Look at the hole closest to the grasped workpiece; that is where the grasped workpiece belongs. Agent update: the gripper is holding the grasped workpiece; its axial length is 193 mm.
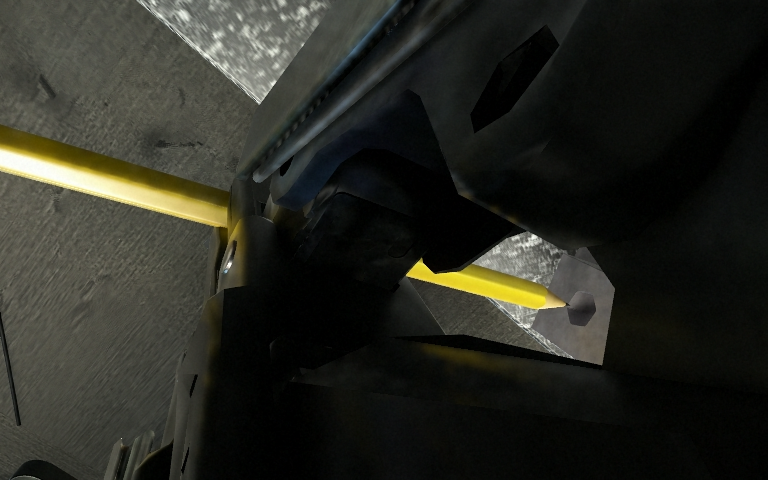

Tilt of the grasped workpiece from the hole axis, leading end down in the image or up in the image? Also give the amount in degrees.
up, 1.0°
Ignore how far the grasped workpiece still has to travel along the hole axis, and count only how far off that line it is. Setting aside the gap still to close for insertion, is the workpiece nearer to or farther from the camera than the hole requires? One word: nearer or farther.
farther
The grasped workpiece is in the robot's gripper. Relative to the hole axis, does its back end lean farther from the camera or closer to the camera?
closer
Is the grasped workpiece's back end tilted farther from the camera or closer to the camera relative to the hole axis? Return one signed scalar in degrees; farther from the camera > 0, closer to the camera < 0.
-7.0
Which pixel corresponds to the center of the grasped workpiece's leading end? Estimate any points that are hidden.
(570, 305)
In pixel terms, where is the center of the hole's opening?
(581, 308)
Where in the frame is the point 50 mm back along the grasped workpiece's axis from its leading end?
(446, 271)
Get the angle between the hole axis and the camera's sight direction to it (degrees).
45.5°
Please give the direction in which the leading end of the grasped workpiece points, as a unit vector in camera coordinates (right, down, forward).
[0.82, 0.24, 0.52]
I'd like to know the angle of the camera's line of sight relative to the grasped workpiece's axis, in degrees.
39.5°
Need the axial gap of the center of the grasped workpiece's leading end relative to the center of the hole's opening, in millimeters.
1.6 mm
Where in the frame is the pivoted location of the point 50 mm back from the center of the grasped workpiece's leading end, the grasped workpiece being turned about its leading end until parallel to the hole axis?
(435, 264)
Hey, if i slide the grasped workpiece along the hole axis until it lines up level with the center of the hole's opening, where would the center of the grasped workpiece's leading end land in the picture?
(573, 306)
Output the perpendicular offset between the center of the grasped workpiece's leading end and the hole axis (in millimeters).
3.1 mm
